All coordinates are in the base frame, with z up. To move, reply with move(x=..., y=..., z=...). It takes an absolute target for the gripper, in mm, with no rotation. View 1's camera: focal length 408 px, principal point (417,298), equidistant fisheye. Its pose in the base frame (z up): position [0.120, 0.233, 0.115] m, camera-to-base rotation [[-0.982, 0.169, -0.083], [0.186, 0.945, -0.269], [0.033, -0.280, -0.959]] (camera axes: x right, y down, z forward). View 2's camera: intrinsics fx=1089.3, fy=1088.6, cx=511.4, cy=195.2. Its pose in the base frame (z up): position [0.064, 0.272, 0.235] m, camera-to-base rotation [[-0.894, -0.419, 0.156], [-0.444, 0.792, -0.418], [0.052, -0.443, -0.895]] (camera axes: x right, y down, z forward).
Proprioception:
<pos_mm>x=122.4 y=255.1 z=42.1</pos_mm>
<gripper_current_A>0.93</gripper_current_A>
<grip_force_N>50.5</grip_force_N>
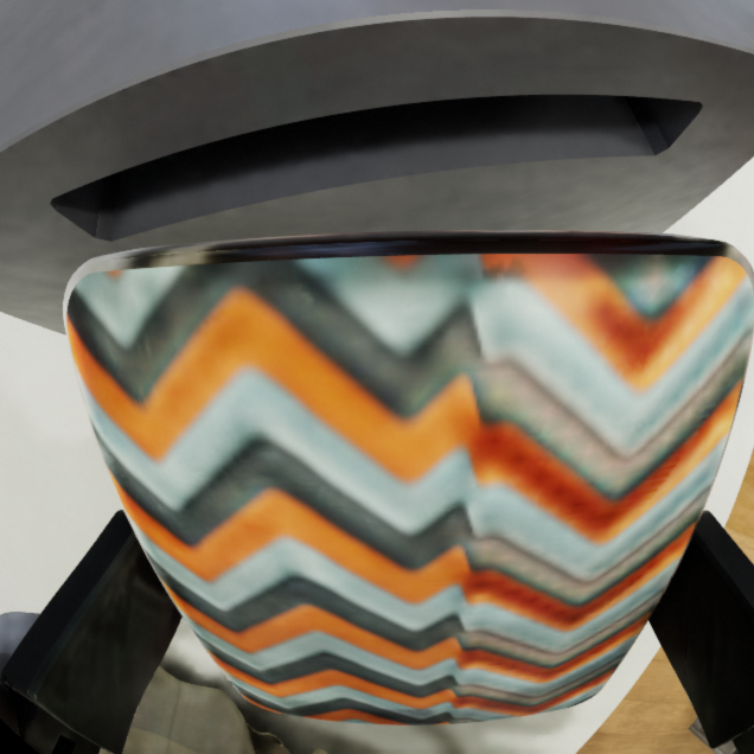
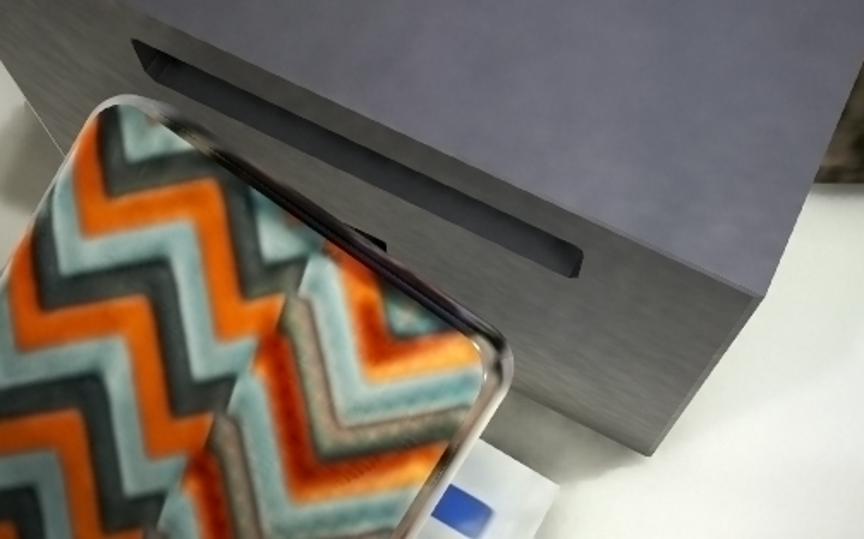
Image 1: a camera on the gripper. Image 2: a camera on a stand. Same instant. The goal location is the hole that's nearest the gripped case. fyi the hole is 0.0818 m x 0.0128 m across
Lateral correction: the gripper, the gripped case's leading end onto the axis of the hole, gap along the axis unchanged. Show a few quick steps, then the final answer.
Now at x=122.4 y=255.1 z=42.1
Move by x=-0.3 y=0.0 z=0.0
x: 122.4 - 0.3 = 122.1
y: 255.1 + 0.0 = 255.1
z: 42.1 + 0.0 = 42.1
Answer: move(x=122.1, y=255.1, z=42.1)
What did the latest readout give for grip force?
50.5 N
